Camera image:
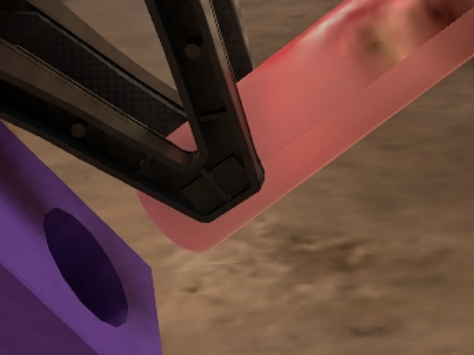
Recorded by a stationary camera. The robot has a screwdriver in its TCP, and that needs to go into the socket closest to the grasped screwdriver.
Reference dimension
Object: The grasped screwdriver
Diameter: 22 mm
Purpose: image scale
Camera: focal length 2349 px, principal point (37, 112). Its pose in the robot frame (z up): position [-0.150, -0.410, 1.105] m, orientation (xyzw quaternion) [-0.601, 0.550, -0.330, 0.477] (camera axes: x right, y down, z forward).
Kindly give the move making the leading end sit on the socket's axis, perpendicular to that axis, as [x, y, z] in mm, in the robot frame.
[-2.3, -0.1, -0.1]

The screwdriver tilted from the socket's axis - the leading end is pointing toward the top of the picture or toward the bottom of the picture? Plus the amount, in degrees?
4° down

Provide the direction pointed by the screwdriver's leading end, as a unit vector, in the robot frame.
[0.00, 0.82, -0.57]

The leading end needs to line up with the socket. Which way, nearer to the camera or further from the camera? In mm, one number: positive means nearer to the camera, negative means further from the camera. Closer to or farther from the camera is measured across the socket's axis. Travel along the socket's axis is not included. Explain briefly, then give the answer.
Leading end at (164, 212), socket at (86, 266)
Gap along the axis ≈ 18.3 mm
Pushed straight in, it lands at (87, 261)
Its miss has a component of 4.1 px further from the camera
Scale that way ≈ 1.86 px/mm
Offset = 4.1 / 1.86 = 2.2 mm
Answer: 2.2

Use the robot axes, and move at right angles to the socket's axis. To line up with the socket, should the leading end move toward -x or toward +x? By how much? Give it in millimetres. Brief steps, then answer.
Move toward the bottom of the picture ≈ 0.7 mm, along [-0.26, -0.49, -0.83]
Move further from the camera ≈ -2.2 mm, along [0.97, -0.12, -0.23]
x: 0.7 × -0.26 + -2.2 × 0.97 = -2.3 mm
Answer: 2.3 mm -x

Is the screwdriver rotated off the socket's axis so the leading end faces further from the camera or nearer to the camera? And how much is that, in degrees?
2° further

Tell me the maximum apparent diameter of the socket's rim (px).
137

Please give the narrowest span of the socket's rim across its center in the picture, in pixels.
48

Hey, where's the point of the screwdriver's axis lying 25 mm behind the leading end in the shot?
(266, 135)

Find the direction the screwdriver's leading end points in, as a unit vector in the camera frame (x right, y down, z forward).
[-0.73, 0.58, 0.36]

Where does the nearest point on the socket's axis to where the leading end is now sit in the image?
(163, 217)

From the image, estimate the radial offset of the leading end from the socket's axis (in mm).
2.3
